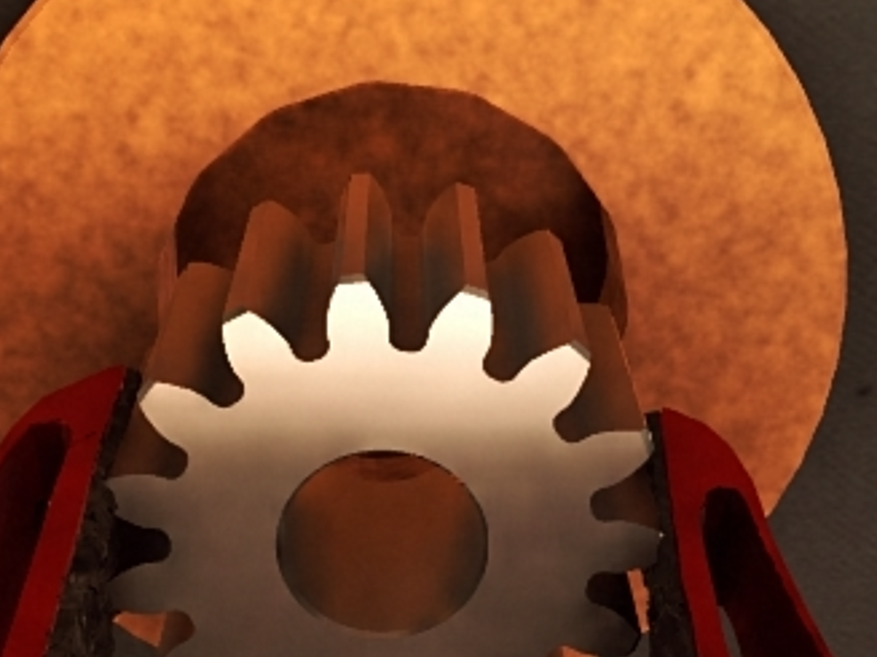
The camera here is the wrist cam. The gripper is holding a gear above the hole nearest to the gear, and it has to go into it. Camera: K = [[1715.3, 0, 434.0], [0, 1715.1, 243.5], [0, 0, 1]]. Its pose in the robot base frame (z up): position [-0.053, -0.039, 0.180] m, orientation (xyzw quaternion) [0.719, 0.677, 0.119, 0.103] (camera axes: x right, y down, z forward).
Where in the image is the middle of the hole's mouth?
[392, 312]
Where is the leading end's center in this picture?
[385, 402]
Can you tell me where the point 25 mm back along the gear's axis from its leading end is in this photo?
[382, 543]
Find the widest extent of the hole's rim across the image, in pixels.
471 px
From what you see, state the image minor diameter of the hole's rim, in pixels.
439 px
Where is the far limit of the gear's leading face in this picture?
[389, 614]
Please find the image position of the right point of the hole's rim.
[628, 308]
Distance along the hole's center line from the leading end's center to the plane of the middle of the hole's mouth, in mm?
13.7 mm
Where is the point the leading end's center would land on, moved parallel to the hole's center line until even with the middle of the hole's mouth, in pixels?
[385, 345]
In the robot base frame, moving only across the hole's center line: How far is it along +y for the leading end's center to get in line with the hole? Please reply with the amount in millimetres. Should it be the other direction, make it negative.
0.9
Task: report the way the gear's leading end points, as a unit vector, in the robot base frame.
[-0.02, 0.01, -1.00]
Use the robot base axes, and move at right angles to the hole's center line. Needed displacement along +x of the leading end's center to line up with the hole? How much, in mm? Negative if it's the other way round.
-3.3
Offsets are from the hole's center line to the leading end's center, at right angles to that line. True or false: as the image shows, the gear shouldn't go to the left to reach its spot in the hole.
True
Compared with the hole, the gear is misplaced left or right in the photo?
Left
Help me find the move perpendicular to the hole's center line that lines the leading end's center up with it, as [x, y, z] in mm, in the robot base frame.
[-3.3, 0.9, 0.0]
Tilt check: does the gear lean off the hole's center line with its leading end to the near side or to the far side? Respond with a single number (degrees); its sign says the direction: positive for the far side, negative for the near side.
-1.2
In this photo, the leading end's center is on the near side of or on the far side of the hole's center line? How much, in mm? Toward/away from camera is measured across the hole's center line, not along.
Far side, 3.3 mm
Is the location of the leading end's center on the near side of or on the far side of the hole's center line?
Far side
